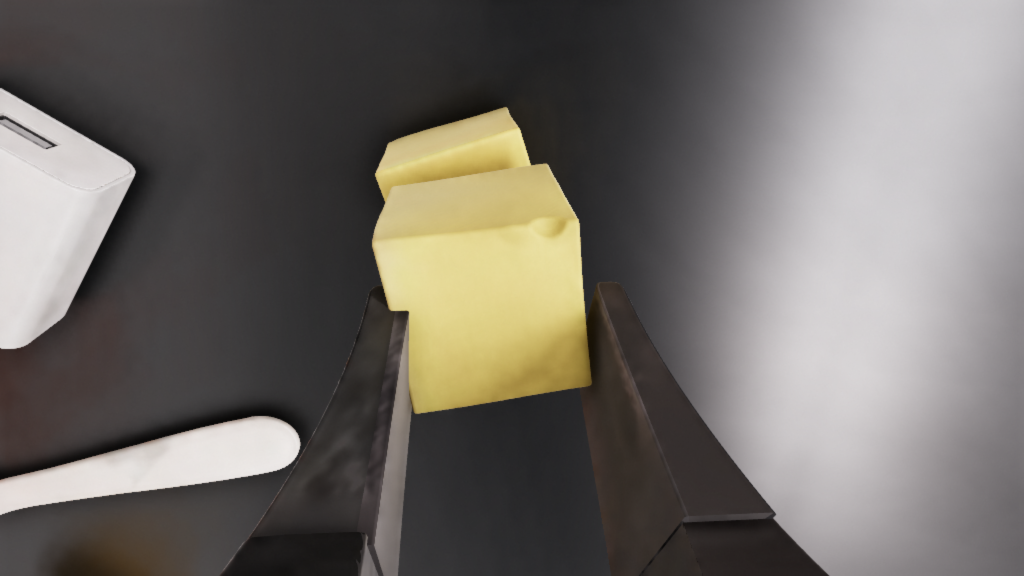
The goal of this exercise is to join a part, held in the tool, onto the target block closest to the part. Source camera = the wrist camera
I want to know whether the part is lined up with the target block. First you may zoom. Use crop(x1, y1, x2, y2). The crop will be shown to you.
crop(330, 50, 690, 410)
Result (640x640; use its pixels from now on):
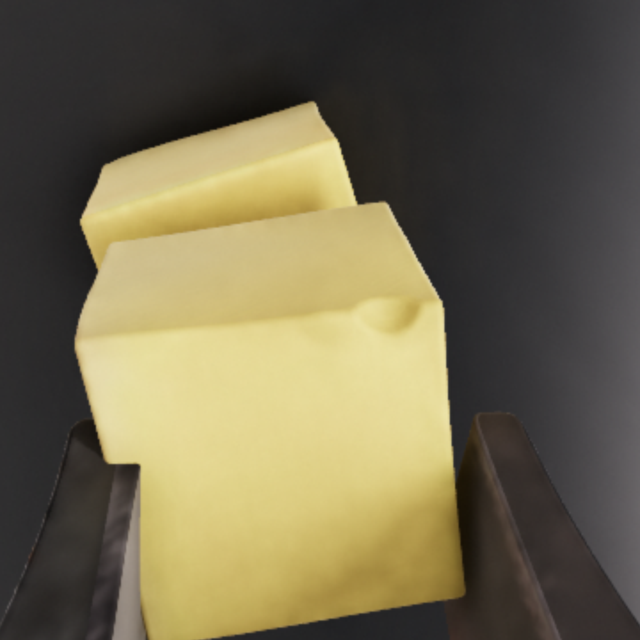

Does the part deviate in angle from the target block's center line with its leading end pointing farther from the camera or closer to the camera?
Closer

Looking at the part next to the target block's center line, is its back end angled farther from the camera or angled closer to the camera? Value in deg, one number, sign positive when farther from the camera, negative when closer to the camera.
3

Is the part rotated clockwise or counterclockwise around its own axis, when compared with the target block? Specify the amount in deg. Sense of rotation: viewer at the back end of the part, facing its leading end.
Clockwise, 7°

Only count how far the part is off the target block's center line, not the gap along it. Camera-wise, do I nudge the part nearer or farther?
nearer

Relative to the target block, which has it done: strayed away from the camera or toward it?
away

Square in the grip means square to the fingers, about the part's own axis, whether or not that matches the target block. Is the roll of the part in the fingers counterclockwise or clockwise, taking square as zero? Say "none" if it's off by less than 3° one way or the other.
Counterclockwise
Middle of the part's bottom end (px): (271, 352)
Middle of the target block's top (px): (248, 304)
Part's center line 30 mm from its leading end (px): (283, 465)
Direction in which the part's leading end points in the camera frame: [-0.08, -0.43, 0.90]
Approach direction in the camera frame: [-0.07, -0.39, 0.92]
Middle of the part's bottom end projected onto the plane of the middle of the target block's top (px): (269, 332)
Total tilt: 3°
